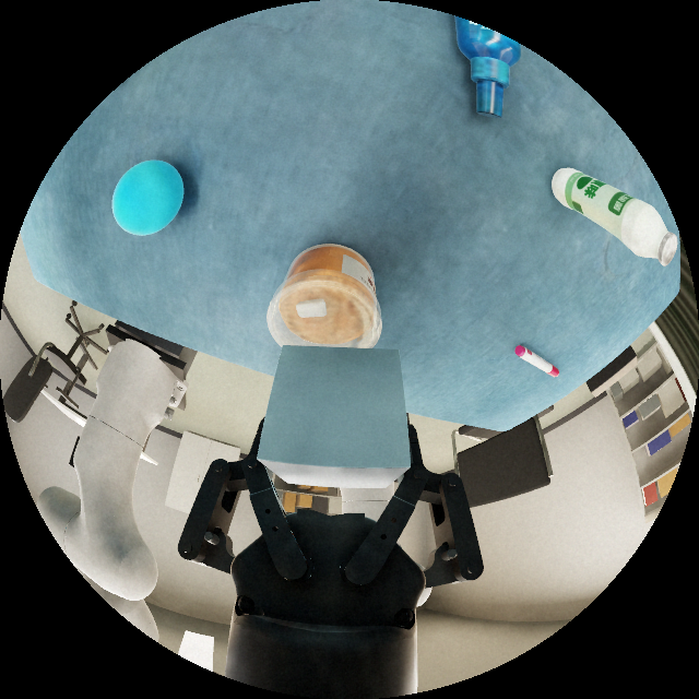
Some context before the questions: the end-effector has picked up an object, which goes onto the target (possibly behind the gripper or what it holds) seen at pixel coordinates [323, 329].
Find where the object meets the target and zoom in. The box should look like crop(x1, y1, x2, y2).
crop(210, 180, 520, 490)
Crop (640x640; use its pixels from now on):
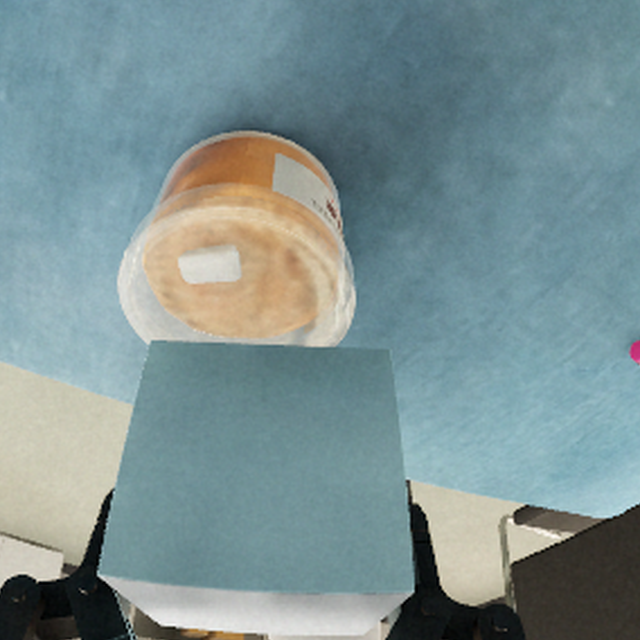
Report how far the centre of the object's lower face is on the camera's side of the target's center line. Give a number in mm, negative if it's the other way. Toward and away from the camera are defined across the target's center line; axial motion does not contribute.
-16
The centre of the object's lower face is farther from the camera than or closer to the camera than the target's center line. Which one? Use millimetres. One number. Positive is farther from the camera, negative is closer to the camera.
16
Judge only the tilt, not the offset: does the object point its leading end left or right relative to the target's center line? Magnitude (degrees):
0°
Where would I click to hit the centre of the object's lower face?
x=269, y=410
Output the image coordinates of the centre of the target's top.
x=234, y=307
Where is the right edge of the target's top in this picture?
x=353, y=320
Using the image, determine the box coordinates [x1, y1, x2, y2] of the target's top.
[118, 205, 355, 380]
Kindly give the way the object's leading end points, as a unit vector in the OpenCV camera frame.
[0.03, -0.76, 0.65]
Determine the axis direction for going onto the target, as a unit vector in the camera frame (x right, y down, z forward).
[0.03, -0.76, 0.65]
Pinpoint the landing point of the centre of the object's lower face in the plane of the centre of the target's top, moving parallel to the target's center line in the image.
x=274, y=341
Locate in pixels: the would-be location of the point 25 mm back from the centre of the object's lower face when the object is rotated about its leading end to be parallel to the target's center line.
x=265, y=477
